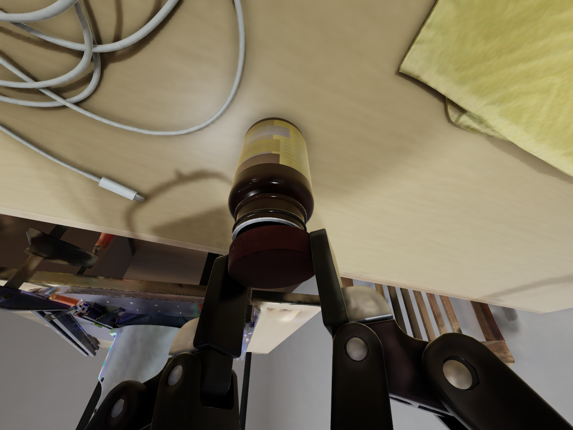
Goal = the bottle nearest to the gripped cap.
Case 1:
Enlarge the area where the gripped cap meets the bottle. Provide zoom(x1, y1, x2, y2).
zoom(190, 130, 360, 300)
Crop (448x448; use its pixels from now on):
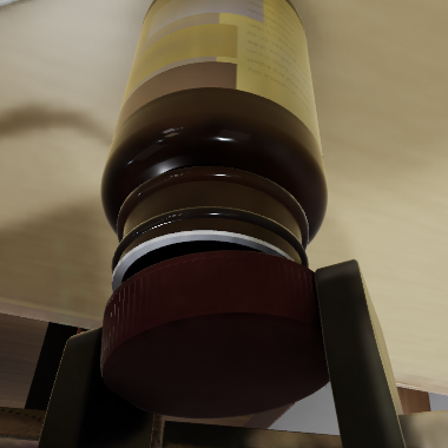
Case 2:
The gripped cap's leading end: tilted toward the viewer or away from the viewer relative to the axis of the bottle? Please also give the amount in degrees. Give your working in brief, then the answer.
If it were straight, the gripped cap would be seen about 59° from end-on
It's seen about 60° from end-on
Its back end leans 60 - 59 = 1° away from the viewer, so its leading end points toward the viewer
So: 1 deg toward
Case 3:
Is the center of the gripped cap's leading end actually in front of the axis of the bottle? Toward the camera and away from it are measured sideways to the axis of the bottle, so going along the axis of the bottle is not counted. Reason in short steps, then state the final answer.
Leading end at (221, 319), bottle at (210, 296)
Gap along the axis ≈ 3.1 mm
Pushed straight on, it lands at (222, 304)
Its miss has a component of 8.5 px away from the viewer
Scale that way ≈ 2.99 px/mm
Offset = 8.5 / 2.99 = 2.8 mm
So: No
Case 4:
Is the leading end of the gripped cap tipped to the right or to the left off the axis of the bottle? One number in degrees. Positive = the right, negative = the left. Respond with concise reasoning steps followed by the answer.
Leading end at (221, 319)
10 mm back along its center line: (224, 371)
If it were straight, that would be at (219, 371)
The difference has a component of 4.9 px to the right
At about 5.93 px/mm, that's 4.9 / 5.93 = 0.8 mm
Its back end leans asin(0.8 / 10) = 5° that way, so its leading end points to the left
So: -5
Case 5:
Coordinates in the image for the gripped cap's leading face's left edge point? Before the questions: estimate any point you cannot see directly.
(104, 323)
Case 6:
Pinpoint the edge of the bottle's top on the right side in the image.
(307, 299)
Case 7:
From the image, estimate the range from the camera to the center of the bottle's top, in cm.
9.5 cm
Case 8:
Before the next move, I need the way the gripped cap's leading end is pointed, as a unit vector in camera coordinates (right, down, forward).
[-0.09, -0.76, 0.65]
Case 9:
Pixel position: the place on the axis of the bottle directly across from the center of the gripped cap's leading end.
(209, 310)
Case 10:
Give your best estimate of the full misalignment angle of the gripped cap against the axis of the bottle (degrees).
5
